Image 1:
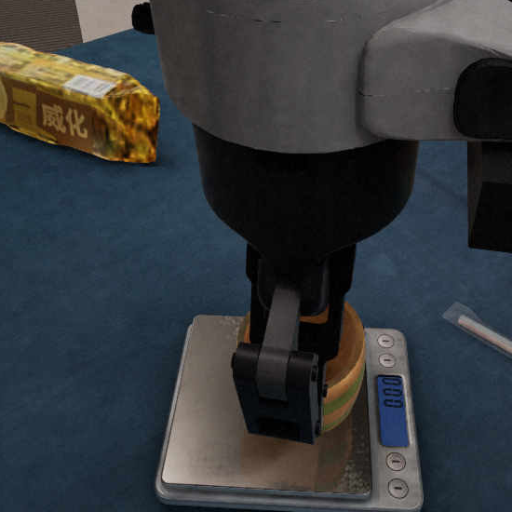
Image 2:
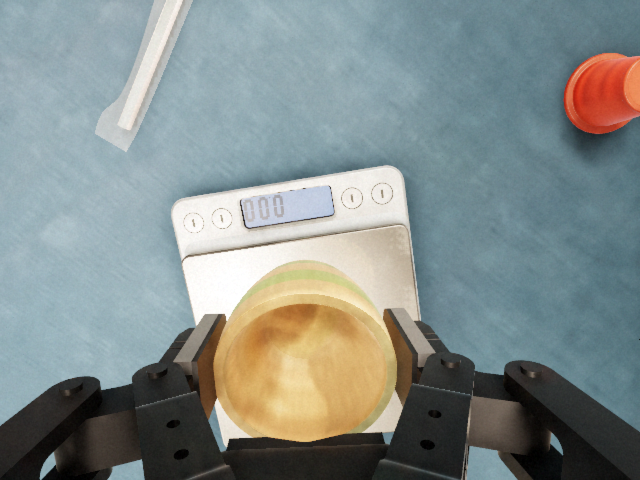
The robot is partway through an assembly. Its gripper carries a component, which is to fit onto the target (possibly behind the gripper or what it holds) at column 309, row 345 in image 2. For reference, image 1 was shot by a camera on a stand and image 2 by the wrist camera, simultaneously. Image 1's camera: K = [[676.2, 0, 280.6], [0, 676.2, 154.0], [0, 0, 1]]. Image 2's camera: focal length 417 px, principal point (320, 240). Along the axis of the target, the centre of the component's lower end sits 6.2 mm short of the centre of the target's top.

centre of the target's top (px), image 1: (272, 393)
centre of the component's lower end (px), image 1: (308, 390)
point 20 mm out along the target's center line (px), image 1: (272, 368)
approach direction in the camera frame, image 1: [0.01, 0.81, 0.59]
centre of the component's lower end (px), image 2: (305, 311)
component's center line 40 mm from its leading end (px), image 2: (306, 367)
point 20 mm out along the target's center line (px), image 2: (305, 368)
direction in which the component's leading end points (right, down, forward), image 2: [-0.04, -0.30, 0.95]
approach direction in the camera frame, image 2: [0.05, -0.21, 0.98]
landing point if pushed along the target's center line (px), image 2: (306, 306)
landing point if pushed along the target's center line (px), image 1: (308, 398)
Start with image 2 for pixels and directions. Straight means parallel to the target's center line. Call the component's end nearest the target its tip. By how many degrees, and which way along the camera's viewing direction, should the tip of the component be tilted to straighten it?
4° away from the camera
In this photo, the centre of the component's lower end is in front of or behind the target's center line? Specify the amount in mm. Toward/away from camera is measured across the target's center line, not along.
in front, 17.8 mm
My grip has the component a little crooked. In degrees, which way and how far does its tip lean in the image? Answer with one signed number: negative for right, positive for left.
6°
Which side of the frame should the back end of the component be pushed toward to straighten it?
Left
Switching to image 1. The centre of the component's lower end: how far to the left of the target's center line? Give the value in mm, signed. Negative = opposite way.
-18.2
